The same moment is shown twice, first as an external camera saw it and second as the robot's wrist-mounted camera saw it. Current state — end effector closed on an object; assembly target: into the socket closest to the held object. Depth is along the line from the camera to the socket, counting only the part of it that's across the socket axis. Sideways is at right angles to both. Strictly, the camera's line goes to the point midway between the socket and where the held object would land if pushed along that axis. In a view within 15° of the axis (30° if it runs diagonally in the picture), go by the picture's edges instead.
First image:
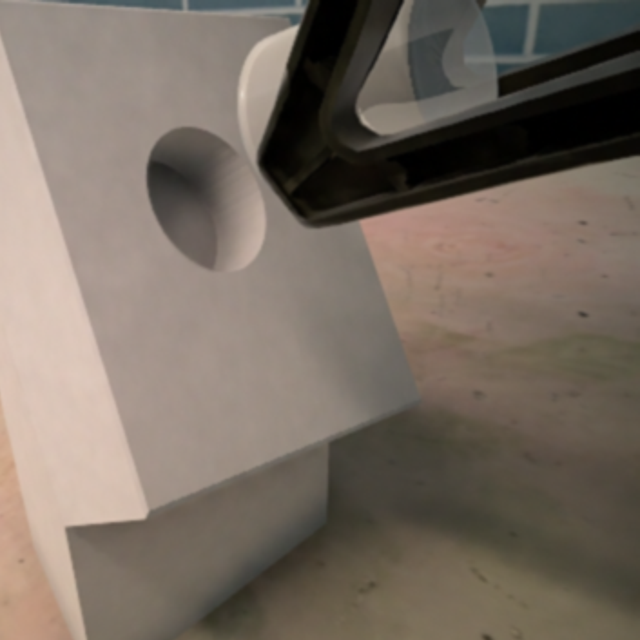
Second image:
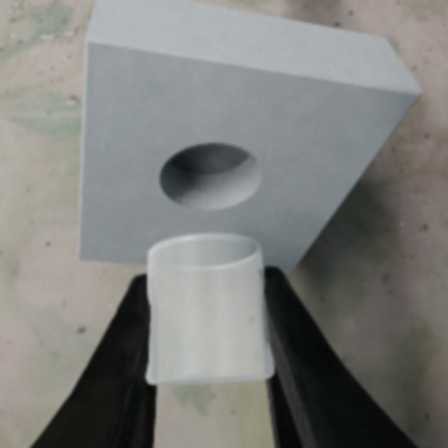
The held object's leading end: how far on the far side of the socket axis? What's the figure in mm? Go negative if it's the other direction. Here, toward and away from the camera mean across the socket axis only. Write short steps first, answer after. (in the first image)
The first image: leading end at [290, 120], socket at [208, 198]
The second image: leading end at [204, 251], socket at [211, 179]
Let g be the gap along the axis, d the offset away from the first image's camera, and s the offset downward in the first image
s ≈ -3.8 mm
In the first image it looks 16.5 mm out along the axis: 0.75 g + 0.66 d + 0.01 s = 16.5
In the second image it looks -2.8 mm across the axis (right is positive): 1.0 d + 0.03 s = -2.8
Solving: g = 24.4 mm, d = -2.7 mm
Answer: -2.7
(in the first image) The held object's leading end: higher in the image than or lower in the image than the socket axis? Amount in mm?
higher, 3.8 mm
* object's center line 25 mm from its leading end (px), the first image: [453, 69]
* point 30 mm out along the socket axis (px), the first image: [340, 118]
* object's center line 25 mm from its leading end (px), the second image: [210, 379]
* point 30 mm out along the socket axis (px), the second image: [219, 282]
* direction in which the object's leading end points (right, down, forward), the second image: [-0.05, -0.84, 0.55]
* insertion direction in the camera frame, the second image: [-0.05, -0.68, 0.73]
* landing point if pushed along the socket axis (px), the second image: [200, 171]
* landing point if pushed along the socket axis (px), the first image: [189, 185]
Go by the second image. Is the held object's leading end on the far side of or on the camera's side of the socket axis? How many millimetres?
camera's side, 3.7 mm
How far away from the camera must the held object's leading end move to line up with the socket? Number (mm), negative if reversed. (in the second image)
3.7
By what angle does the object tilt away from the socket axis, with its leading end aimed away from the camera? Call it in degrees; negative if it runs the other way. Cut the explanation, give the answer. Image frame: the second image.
-14
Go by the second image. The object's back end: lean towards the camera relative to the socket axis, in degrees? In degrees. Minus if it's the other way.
-14
